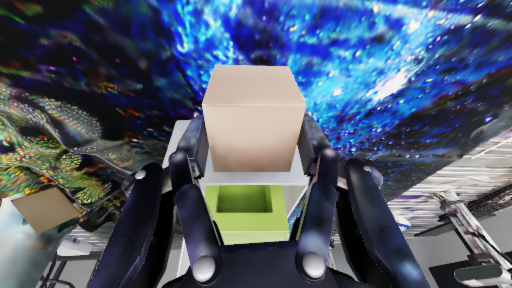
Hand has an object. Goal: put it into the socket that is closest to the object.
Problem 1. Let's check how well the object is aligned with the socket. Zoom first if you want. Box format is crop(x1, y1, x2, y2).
crop(130, 40, 370, 280)
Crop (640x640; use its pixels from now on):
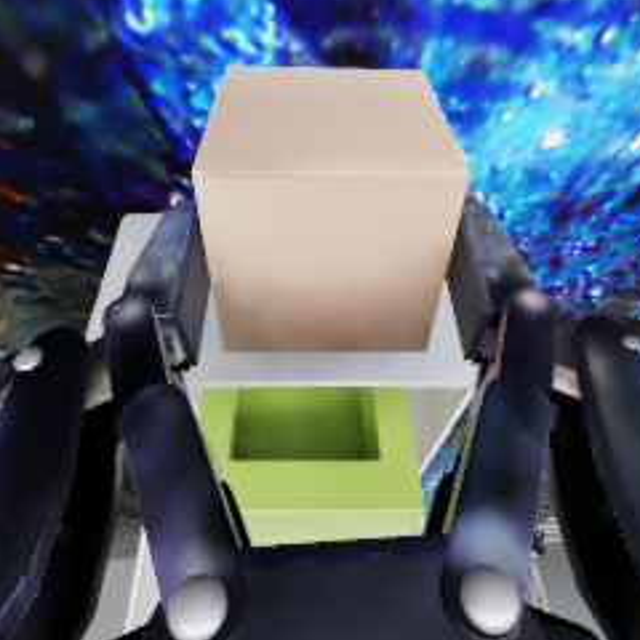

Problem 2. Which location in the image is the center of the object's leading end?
(324, 282)

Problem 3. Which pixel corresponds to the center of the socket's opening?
(305, 389)

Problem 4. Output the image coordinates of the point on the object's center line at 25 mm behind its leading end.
(325, 220)

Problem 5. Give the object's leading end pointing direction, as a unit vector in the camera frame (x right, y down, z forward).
[-0.04, 0.74, 0.67]

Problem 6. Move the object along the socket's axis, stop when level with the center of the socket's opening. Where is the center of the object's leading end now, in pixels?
(304, 388)

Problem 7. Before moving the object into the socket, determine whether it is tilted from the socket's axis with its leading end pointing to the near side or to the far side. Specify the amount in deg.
6° to the near side

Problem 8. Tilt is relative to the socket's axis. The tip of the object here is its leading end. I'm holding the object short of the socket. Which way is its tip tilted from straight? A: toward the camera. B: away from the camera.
A

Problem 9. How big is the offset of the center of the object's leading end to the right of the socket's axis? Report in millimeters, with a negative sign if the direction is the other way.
0

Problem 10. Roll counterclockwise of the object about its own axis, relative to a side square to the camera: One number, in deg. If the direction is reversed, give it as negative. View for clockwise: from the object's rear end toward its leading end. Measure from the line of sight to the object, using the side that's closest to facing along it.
2

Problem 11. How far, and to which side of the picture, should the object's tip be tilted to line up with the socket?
6° to the left

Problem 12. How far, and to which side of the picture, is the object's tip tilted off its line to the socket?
6° to the right

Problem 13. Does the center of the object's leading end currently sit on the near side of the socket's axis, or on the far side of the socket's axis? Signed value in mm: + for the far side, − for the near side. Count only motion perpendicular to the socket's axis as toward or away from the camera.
0
